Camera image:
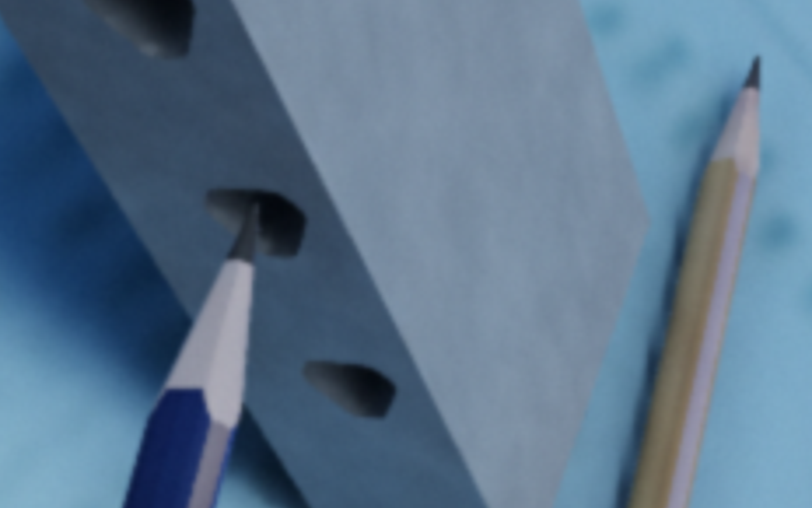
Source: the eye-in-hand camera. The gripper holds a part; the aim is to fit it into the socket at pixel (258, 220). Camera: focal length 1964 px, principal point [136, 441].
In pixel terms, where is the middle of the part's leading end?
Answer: [256, 204]
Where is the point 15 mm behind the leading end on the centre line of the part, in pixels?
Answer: [212, 367]
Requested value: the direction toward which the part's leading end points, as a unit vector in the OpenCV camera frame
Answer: [0.25, -0.88, 0.40]
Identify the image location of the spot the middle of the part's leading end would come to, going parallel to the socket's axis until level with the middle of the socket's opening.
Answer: [274, 163]
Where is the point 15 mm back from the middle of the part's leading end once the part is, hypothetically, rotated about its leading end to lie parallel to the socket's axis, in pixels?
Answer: [187, 356]
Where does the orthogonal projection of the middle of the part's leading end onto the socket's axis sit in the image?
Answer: [240, 260]
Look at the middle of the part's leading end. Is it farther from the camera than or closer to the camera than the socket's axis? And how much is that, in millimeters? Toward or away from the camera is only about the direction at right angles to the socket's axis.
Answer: 8.9 mm closer
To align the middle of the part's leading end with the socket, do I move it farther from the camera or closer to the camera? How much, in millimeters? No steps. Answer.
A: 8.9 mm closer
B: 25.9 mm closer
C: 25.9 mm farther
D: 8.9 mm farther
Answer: D
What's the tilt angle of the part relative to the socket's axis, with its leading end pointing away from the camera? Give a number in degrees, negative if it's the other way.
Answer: -1
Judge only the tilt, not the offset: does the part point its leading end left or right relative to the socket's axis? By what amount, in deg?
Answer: 8° left
